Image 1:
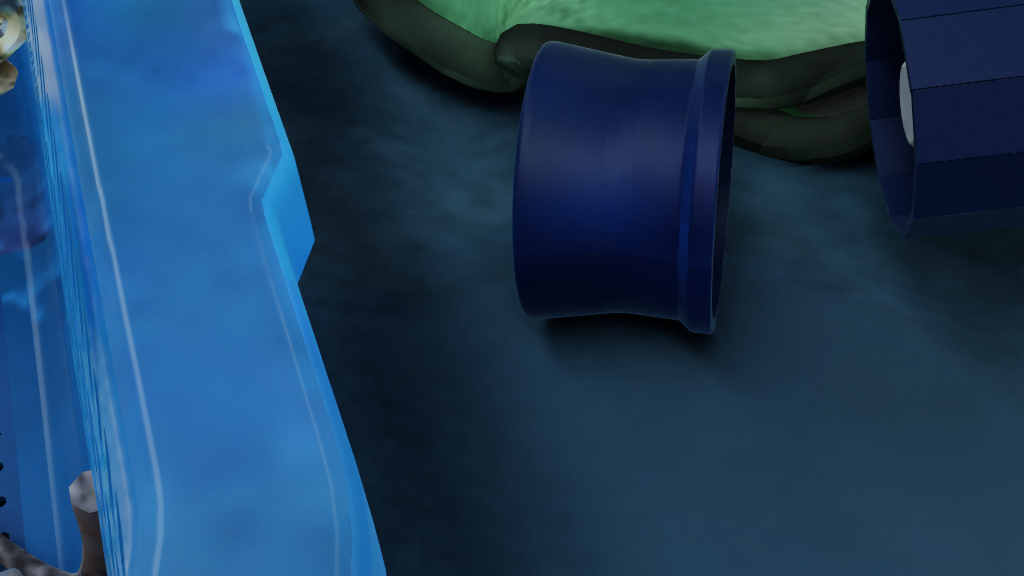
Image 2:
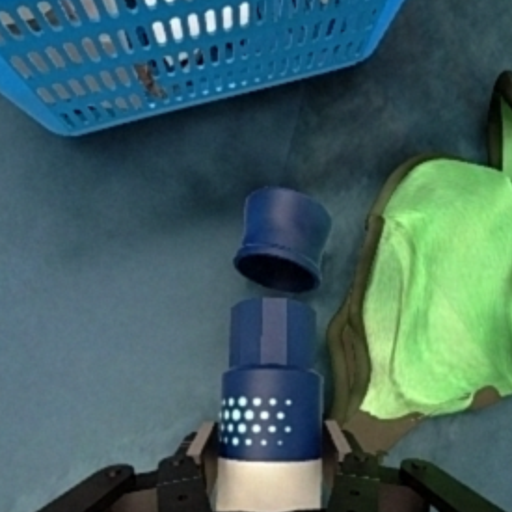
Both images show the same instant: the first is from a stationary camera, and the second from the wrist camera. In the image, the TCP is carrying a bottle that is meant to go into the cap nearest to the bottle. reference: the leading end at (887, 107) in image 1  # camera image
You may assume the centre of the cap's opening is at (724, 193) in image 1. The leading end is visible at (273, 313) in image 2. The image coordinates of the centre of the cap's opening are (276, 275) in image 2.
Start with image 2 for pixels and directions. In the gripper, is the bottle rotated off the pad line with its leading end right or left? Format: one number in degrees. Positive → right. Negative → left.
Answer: +2

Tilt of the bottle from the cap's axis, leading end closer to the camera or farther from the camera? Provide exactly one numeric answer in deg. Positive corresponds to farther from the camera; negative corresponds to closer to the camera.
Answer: +5

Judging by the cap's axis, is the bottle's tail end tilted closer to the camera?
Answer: yes

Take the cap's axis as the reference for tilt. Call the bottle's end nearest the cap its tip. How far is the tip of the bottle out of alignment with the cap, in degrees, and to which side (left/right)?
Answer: 11 degrees, left

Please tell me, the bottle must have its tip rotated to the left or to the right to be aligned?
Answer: To the right.

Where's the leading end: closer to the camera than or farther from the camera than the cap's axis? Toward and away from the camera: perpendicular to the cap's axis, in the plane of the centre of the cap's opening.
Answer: closer
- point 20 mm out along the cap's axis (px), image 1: (845, 201)
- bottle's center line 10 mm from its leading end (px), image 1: (952, 99)
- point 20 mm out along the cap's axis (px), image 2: (268, 311)
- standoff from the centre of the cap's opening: 25 mm
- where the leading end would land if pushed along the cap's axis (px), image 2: (284, 263)
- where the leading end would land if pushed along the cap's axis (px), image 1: (728, 98)

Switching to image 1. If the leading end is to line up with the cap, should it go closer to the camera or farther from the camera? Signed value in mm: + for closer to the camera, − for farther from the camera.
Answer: -9

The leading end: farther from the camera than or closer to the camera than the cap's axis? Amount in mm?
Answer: closer, 9 mm
